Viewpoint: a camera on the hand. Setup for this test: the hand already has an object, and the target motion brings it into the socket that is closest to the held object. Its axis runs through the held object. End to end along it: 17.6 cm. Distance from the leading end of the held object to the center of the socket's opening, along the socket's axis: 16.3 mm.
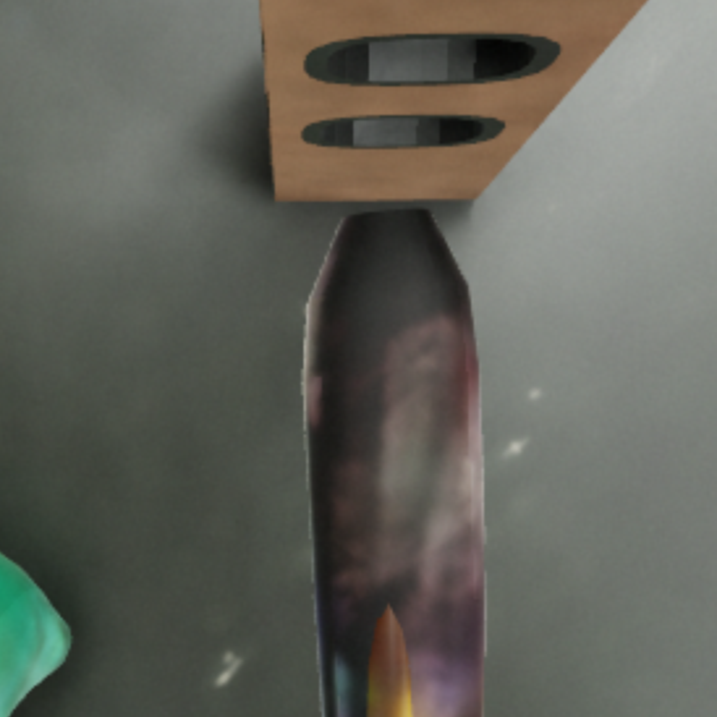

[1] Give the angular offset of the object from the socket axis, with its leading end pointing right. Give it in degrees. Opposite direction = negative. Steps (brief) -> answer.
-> Leading end at [386, 215]
50 mm back along its center line: [387, 620]
If it were straight, that would be at [367, 617]
The difference has a component of 20.2 px right
At about 7.77 px/mm, that's 20.2 / 7.77 = 2.6 mm
Its tail end leans asin(2.6 / 50) = 3° that way, so its leading end points left
=> -3
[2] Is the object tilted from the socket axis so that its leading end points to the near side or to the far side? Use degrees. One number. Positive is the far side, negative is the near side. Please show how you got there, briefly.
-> If it were straight, the object would be seen about 82° from end-on
It's seen about 78° from end-on
Its tail end leans 82 - 78 = 4° to the near side, so its leading end points to the far side
=> 4
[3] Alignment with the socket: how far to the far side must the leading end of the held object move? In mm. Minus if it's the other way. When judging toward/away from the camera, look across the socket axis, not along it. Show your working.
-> Leading end at [386, 215], socket at [429, 61]
Gap along the axis ≈ 16.3 mm
Pushed straight in, it lands at [392, 71]
Its miss has a component of 8.4 px to the far side
Scale that way ≈ 2.32 px/mm
Offset = 8.4 / 2.32 = 3.6 mm
=> -3.6
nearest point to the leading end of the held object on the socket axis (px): [421, 210]
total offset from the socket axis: 5.5 mm
